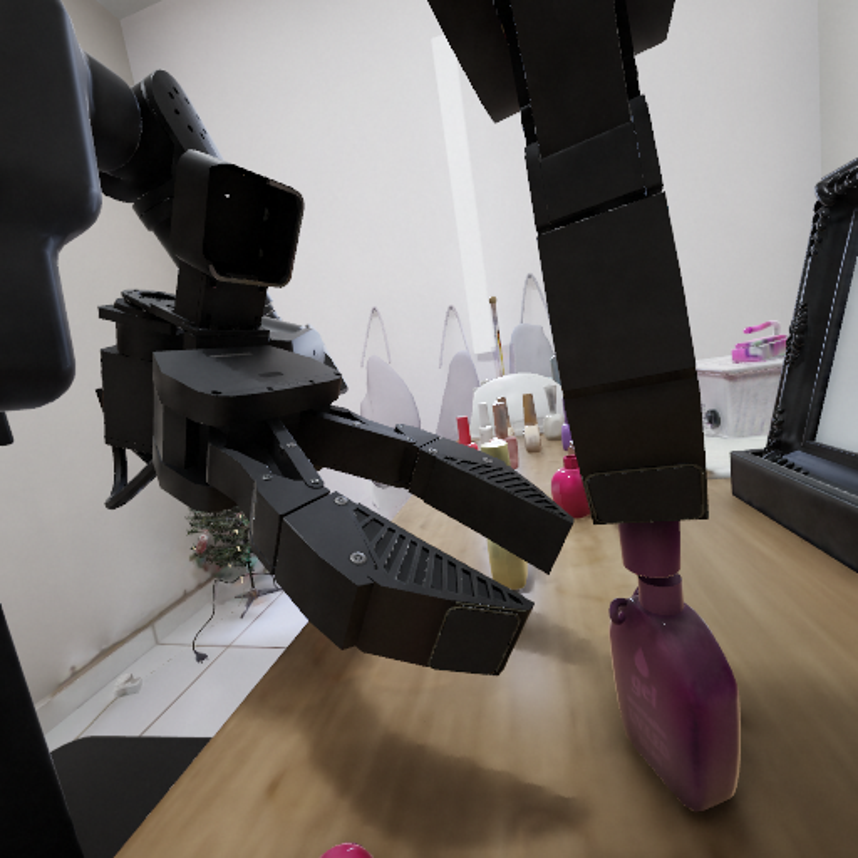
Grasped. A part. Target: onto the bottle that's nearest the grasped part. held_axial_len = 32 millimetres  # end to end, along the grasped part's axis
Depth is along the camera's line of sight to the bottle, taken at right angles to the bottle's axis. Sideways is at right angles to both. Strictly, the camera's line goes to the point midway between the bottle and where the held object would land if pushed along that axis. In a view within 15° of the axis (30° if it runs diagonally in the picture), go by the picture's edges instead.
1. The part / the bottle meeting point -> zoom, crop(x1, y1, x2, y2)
crop(580, 450, 750, 620)
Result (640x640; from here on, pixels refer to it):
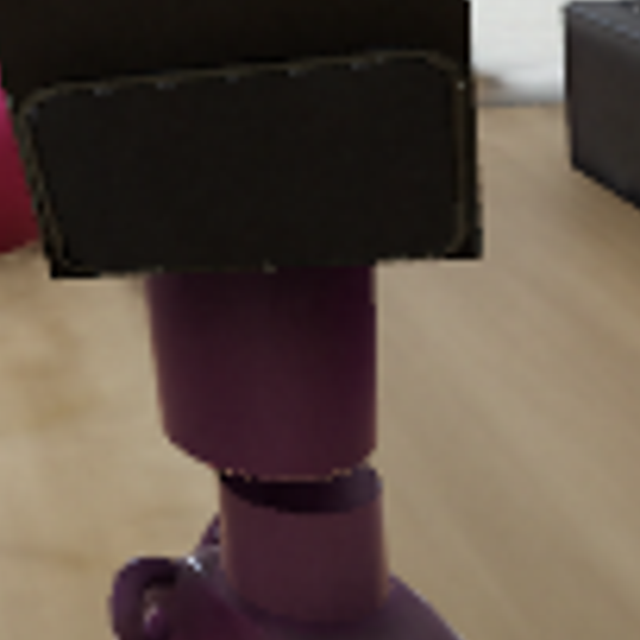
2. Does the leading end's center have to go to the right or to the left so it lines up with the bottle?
Right
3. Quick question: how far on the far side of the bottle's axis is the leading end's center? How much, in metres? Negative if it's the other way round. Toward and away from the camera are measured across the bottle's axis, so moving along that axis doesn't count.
0.0003
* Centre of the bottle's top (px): (296, 475)
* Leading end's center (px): (266, 436)
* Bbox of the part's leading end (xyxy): [159, 392, 378, 485]
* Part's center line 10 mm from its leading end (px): (257, 314)
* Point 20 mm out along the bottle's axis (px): (276, 230)
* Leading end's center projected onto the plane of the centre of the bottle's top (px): (269, 471)
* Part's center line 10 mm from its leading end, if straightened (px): (256, 315)
